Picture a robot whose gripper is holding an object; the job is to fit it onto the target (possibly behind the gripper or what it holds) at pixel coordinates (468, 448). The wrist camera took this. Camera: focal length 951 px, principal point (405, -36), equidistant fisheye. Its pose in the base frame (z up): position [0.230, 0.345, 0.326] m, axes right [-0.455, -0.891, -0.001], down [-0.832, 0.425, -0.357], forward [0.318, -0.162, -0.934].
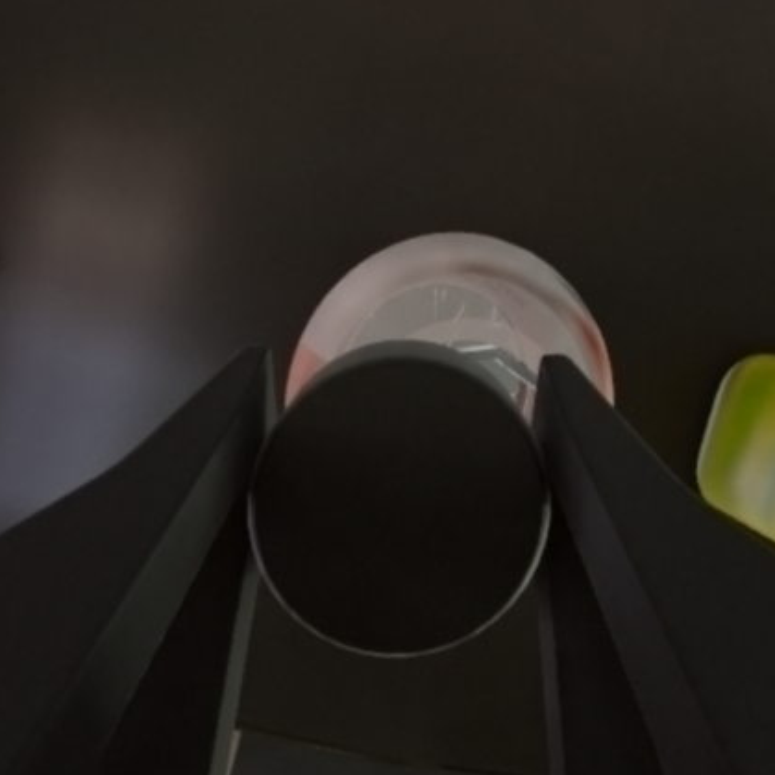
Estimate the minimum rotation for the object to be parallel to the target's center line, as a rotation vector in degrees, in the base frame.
[2, 3, 0]
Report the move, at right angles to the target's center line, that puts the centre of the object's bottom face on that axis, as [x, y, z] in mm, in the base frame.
[-2.7, -8.3, 0.0]
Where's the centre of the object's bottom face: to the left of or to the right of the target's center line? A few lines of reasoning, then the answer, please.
Leading end at (400, 479), target at (468, 448)
Gap along the axis ≈ 15.6 mm
Pushed straight on, it lands at (401, 459)
Its miss has a component of 67.6 px to the left
Scale that way ≈ 7.84 px/mm
Offset = 67.6 / 7.84 = 8.6 mm
So: left
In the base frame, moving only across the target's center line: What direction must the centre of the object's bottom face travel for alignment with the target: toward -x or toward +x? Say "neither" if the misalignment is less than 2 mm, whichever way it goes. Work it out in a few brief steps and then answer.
Move to the right ≈ 8.6 mm, along [-0.45, -0.89, 0.00]
Move toward the bottom of the picture ≈ -1.4 mm, along [-0.89, 0.45, 0.00]
x: 8.6 × -0.45 + -1.4 × -0.89 = -2.6 mm
So: -x
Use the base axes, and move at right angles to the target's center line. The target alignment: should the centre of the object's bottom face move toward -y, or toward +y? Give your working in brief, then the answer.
Move to the right ≈ 8.6 mm, along [-0.45, -0.89, 0.00]
Move toward the bottom of the picture ≈ -1.4 mm, along [-0.89, 0.45, 0.00]
y: 8.6 × -0.89 + -1.4 × 0.45 = -8.3 mm
So: -y
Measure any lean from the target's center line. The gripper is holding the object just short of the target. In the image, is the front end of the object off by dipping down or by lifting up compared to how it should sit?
up
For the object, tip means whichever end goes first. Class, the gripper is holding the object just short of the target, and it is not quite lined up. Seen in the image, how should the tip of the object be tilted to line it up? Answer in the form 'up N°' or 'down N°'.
down 4°
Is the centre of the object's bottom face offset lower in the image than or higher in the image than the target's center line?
lower
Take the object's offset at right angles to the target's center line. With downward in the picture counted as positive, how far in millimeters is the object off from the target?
+1.4 mm
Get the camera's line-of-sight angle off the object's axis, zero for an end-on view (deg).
14
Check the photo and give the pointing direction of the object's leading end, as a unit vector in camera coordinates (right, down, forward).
[0.01, 0.29, 0.96]
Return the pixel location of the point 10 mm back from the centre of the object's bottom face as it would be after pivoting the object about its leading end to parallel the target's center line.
(400, 496)
